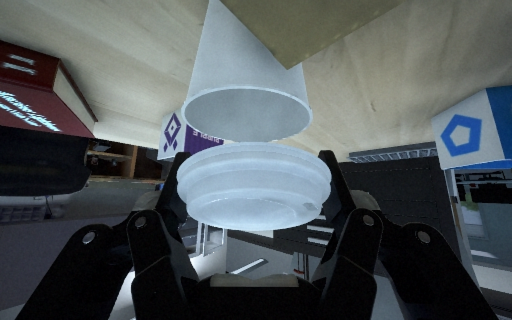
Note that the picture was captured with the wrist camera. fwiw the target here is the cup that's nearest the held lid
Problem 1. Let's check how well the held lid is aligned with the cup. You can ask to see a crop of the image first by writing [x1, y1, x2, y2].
[110, 0, 380, 270]
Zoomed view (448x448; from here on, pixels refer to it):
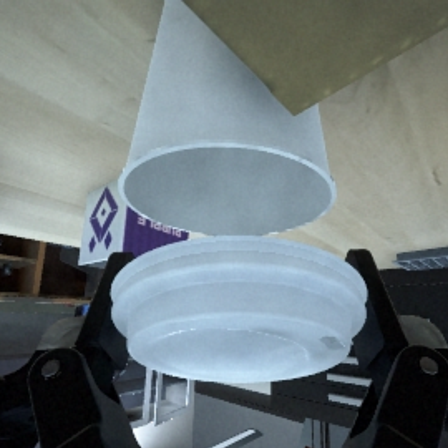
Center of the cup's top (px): [229, 207]
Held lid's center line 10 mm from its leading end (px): [239, 342]
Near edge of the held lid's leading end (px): [244, 234]
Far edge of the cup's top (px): [230, 236]
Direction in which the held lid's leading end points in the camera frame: [0.00, -0.82, 0.57]
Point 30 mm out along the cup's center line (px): [227, 286]
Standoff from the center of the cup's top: 0.0396 m
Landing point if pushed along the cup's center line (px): [241, 207]
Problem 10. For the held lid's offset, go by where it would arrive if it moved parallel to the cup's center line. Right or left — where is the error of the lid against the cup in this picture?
Right
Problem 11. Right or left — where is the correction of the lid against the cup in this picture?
Left
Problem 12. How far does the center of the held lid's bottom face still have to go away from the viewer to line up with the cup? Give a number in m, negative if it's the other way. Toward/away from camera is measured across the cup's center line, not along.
0.0003
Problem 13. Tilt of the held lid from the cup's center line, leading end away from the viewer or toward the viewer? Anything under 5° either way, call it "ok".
Away
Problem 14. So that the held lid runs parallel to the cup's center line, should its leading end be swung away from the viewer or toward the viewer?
Toward
